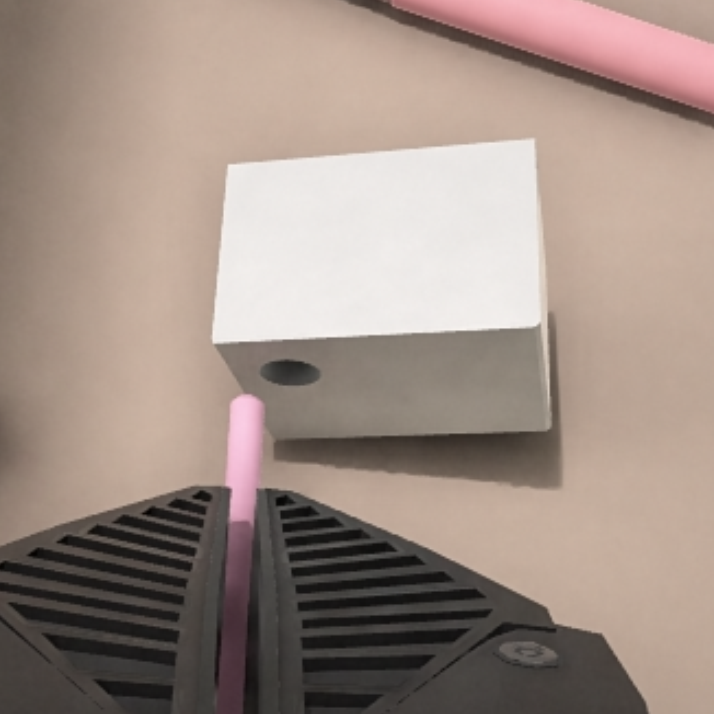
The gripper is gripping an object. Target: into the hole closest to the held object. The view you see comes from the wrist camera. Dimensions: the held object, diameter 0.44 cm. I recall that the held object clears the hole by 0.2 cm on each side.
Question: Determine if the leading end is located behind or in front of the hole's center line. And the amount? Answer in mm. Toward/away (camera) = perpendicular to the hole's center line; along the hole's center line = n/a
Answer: In front, 2 mm
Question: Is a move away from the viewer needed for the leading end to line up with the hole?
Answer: Yes
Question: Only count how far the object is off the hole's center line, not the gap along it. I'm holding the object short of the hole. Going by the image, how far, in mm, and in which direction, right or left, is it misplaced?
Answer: 5 mm, left
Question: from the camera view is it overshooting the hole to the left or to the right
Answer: to the left
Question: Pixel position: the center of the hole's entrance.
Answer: [290, 373]
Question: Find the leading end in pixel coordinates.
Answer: [248, 399]
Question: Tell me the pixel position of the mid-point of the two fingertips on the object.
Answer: [236, 601]
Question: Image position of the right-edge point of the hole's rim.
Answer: [321, 375]
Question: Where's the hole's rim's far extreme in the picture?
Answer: [288, 385]
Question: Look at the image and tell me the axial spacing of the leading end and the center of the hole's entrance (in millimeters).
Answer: 5 mm
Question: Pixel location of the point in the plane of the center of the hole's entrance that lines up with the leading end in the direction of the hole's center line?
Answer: [250, 363]
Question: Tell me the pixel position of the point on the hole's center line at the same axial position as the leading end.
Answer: [287, 408]
